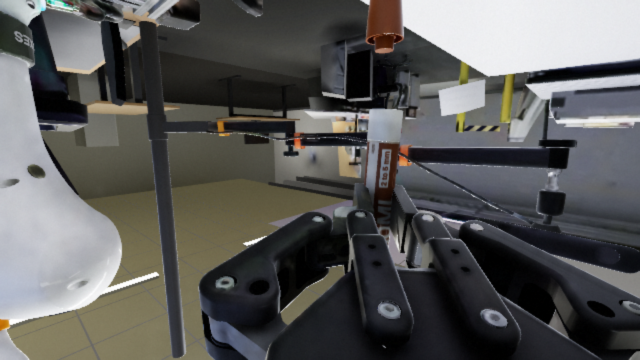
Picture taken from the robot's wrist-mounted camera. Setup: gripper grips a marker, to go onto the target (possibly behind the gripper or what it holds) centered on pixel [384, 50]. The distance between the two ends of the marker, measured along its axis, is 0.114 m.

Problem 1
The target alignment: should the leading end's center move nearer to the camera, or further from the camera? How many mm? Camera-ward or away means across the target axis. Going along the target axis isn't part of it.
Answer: Nearer, 7.5 mm
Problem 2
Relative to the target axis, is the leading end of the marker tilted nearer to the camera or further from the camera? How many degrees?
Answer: Nearer, 1 degree
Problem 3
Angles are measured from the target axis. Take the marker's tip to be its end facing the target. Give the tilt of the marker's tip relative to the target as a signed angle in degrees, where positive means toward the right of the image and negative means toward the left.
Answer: +4°
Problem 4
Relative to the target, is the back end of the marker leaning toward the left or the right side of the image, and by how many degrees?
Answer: Toward the left side, 4 degrees
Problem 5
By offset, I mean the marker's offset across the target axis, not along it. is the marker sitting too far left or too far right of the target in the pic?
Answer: too far right
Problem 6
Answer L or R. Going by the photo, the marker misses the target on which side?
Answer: R
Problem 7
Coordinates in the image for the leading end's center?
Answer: (386, 109)
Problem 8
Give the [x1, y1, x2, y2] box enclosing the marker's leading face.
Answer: [369, 108, 403, 111]
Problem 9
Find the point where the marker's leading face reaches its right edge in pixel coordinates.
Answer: (403, 110)
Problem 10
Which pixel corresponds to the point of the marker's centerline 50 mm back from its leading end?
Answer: (377, 199)
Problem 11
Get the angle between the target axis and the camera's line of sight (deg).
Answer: 75 degrees
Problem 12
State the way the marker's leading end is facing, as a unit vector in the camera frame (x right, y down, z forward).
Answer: [0.05, -0.98, -0.19]
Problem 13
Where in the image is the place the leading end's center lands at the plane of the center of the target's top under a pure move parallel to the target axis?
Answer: (387, 54)
